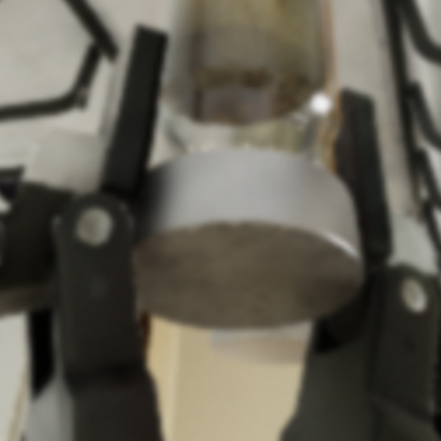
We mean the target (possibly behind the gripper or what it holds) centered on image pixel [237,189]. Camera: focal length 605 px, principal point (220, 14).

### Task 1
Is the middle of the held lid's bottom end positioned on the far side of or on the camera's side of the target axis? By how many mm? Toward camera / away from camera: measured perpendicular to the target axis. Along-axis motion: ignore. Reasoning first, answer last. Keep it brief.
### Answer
Leading end at (236, 212), target at (237, 189)
Gap along the axis ≈ 5.6 mm
Pushed straight on, it lands at (237, 185)
Its miss has a component of 4.0 px towards the camera
Scale that way ≈ 2.19 px/mm
Offset = 4.0 / 2.19 = 1.8 mm
=> 1.8 mm to the camera's side
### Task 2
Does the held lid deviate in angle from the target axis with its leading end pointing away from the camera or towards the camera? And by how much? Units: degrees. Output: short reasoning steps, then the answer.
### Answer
If it were straight, the held lid would be seen about 67° from end-on
It's seen about 61° from end-on
Its tail end leans 67 - 61 = 6° towards the camera, so its leading end points away from the camera
=> 6° away
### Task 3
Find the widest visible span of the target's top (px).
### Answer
193
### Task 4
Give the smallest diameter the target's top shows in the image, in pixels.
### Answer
84
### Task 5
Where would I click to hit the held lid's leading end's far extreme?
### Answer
(235, 265)
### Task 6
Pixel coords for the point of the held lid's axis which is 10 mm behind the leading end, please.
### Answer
(237, 263)
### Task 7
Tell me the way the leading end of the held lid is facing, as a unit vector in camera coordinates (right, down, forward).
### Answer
[0.01, -0.68, 0.73]
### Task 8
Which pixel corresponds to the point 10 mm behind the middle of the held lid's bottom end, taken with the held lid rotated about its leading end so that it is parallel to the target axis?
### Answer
(234, 265)
